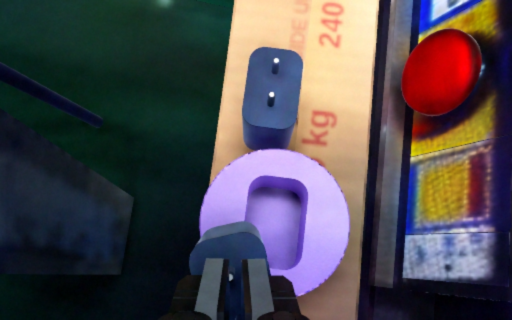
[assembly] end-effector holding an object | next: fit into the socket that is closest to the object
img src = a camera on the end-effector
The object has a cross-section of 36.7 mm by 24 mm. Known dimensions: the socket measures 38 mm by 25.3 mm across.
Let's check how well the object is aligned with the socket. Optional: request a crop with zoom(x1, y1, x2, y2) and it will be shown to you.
zoom(70, 60, 330, 320)
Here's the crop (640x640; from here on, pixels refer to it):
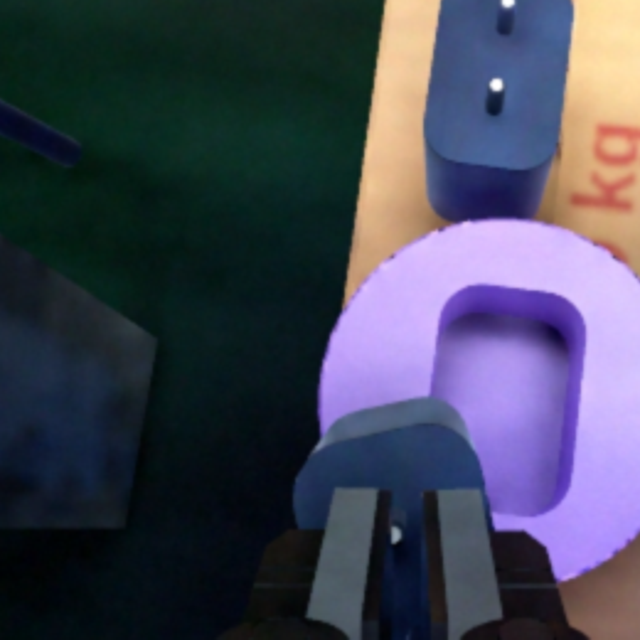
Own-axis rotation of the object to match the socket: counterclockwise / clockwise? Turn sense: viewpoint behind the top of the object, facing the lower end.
Clockwise
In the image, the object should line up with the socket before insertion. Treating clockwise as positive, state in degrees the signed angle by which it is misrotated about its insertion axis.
-20°
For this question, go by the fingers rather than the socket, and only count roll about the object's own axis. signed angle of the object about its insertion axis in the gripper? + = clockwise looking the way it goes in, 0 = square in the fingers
-13°
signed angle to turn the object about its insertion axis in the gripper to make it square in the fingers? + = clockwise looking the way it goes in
+13°
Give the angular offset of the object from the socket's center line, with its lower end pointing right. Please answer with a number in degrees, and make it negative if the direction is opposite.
-1
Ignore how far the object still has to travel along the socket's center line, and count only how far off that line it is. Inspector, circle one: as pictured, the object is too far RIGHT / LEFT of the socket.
Left
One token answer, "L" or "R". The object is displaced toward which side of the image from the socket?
L
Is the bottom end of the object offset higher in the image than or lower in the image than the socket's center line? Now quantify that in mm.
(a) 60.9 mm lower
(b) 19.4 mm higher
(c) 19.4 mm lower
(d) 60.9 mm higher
c
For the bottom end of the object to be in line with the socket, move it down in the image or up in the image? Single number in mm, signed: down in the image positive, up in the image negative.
-19.4
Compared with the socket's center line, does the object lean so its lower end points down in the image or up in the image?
Up
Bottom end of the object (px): [409, 515]
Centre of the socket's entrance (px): [504, 398]
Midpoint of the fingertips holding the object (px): [407, 592]
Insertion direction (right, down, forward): [-0.01, 0.21, 0.98]
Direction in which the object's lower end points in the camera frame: [-0.03, 0.04, 1.00]
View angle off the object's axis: 9°
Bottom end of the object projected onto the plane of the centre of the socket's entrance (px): [410, 515]
